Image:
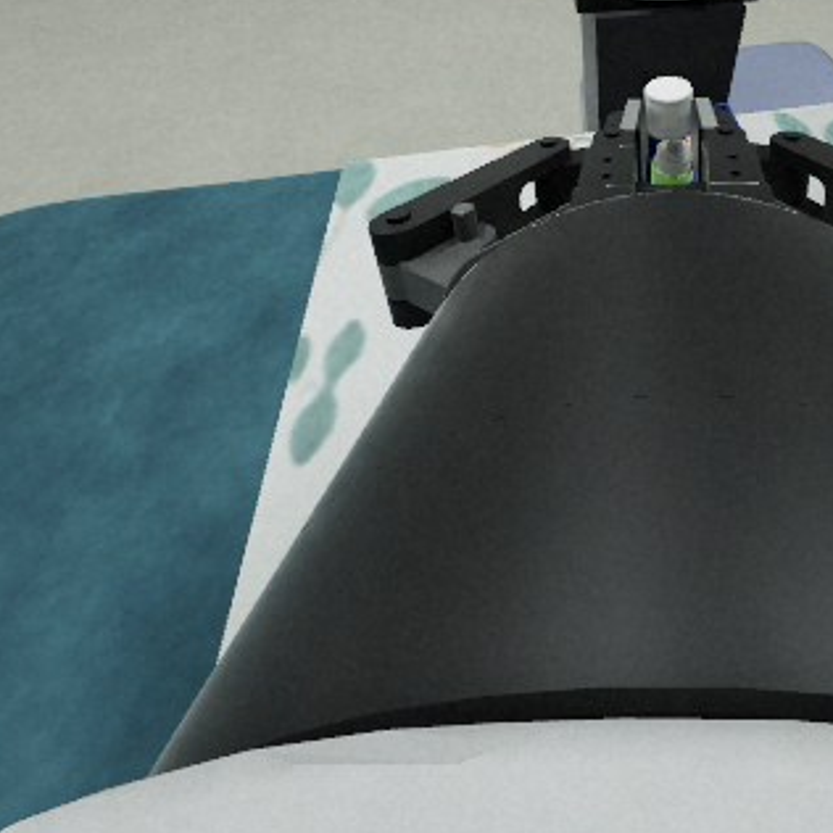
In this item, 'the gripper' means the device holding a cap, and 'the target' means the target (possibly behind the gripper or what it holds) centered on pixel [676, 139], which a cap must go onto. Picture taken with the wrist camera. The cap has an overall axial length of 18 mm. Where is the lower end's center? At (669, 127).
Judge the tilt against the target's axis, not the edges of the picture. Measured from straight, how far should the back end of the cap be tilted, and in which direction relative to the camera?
7.6°, toward the camera
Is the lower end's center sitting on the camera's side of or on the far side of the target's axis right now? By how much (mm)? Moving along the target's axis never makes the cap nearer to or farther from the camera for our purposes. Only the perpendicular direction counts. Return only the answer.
2.2 mm to the camera's side
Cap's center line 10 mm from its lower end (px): (668, 106)
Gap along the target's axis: 7.9 mm
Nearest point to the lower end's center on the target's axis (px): (677, 125)
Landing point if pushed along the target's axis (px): (667, 142)
